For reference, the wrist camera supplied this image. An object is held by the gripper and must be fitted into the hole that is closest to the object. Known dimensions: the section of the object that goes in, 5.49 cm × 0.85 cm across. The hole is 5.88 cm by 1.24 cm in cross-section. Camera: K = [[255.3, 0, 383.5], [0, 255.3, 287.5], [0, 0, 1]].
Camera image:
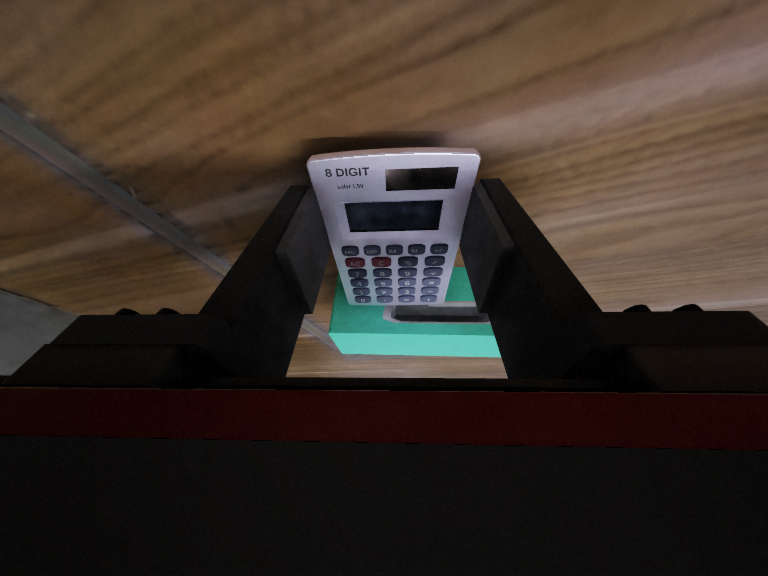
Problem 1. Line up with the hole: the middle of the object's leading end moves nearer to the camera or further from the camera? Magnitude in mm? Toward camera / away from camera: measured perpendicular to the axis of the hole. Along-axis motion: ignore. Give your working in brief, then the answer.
Leading end at [395, 301], hole at [442, 312]
Gap along the axis ≈ 2.0 mm
Pushed straight in, it lands at [395, 302]
Its miss has a component of 2.9 px further from the camera
Scale that way ≈ 1.53 px/mm
Offset = 2.9 / 1.53 = 1.9 mm
Final answer: Nearer, 1.9 mm
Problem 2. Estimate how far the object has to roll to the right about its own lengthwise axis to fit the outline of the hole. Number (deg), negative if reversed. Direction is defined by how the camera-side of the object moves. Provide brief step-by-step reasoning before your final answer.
Across its leading end, its midline runs from [352, 301] to [439, 300]
Matched to the hole, that would run from [352, 300] to [440, 301]
So it's rolled about 2° to the right
Final answer: -2
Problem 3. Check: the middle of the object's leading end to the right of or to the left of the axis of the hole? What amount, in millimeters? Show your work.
Leading end at [395, 301], hole at [442, 312]
Gap along the axis ≈ 2.0 mm
Pushed straight in, it lands at [395, 302]
Its miss has a component of 47.3 px to the left
Scale that way ≈ 1.73 px/mm
Offset = 47.3 / 1.73 = 27.3 mm
Final answer: Left, 27.3 mm
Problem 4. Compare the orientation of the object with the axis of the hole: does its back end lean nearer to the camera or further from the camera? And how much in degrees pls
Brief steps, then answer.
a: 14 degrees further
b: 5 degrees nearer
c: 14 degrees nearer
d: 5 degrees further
If it were straight, the object would be seen about 28° from end-on
It's seen about 33° from end-on
Its back end leans 33 - 28 = 5° further from the camera, so its leading end points nearer to the camera
Final answer: d
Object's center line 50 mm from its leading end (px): [394, 237]
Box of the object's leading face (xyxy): [352, 296, 440, 306]
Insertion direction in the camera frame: [0.06, 0.51, 0.86]
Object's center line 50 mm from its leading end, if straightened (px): [393, 245]
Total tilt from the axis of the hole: 5 degrees
